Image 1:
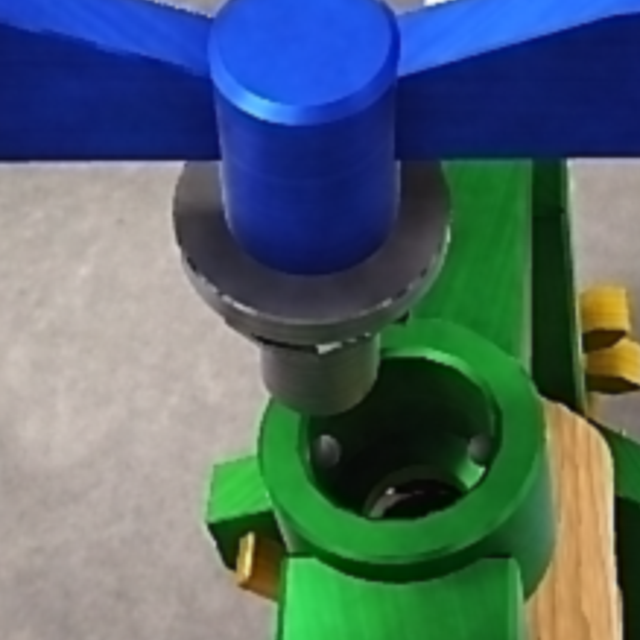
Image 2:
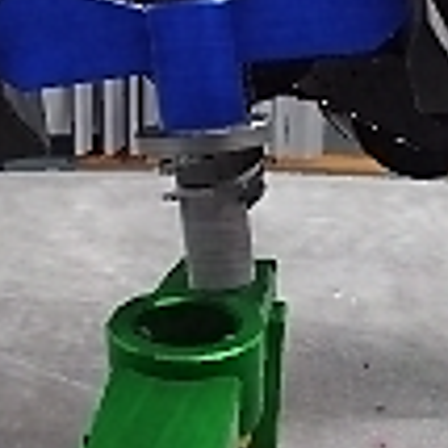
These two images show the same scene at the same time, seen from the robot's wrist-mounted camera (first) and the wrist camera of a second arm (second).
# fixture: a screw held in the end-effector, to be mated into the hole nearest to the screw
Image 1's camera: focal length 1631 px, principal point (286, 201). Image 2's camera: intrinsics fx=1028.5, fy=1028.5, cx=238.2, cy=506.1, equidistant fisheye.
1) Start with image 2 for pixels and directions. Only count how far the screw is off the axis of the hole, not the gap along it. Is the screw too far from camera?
No

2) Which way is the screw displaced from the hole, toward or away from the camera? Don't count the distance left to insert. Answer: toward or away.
toward

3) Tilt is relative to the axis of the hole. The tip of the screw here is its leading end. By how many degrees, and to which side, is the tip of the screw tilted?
8° to the right

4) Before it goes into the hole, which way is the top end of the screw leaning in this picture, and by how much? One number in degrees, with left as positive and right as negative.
8°

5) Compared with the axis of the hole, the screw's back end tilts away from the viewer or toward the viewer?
Away

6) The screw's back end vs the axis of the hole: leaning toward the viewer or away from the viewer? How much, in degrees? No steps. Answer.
Away, 8°

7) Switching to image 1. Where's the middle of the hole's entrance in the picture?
(398, 430)

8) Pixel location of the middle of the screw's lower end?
(319, 369)

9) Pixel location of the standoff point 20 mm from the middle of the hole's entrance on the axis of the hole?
(371, 314)

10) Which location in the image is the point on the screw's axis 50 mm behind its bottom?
(304, 57)

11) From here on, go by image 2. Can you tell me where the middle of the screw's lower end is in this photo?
(223, 288)

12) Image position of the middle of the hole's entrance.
(186, 321)

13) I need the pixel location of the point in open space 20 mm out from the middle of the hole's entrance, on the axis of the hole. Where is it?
(186, 221)

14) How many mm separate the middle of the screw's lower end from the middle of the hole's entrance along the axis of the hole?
8.2 mm

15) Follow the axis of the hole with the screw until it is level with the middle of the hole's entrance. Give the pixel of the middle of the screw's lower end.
(222, 328)

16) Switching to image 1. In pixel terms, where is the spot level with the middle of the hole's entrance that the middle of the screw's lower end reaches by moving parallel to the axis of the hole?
(331, 414)
